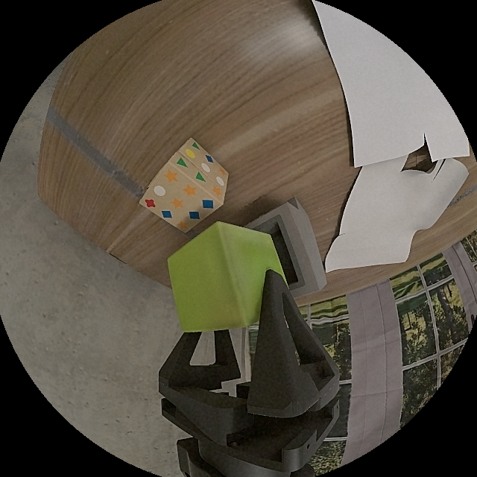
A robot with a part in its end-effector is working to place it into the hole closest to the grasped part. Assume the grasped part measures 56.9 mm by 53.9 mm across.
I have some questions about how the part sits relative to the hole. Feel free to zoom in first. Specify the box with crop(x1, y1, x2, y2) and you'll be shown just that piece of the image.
crop(160, 170, 340, 350)
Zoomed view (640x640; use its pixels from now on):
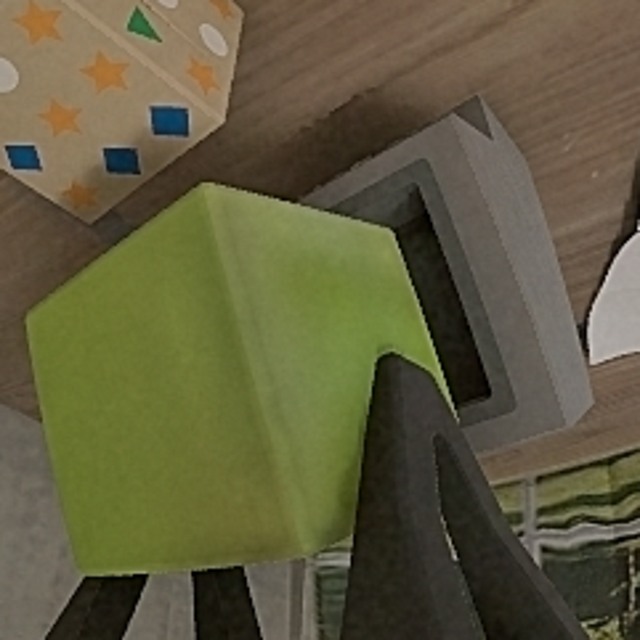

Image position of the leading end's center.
(327, 385)

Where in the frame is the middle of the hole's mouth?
(355, 327)

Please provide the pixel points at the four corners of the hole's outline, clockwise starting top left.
(245, 270), (416, 180), (493, 397), (299, 455)

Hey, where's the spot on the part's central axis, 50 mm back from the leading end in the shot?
(158, 407)

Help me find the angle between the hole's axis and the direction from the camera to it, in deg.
31°

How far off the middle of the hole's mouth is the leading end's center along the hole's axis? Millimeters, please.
22 mm

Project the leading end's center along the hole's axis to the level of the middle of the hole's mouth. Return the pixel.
(375, 375)

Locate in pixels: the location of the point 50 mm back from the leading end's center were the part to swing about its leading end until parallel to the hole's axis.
(160, 416)

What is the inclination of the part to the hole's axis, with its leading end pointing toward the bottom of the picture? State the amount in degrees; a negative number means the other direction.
2

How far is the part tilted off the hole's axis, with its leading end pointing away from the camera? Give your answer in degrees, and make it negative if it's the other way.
0

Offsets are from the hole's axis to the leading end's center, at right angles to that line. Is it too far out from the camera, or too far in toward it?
Too far in toward the camera, 4 mm.

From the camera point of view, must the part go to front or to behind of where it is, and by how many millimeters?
To behind, 4 mm

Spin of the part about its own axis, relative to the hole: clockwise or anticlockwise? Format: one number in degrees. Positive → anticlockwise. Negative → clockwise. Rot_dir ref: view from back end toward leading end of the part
1

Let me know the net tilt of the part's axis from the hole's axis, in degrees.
2°
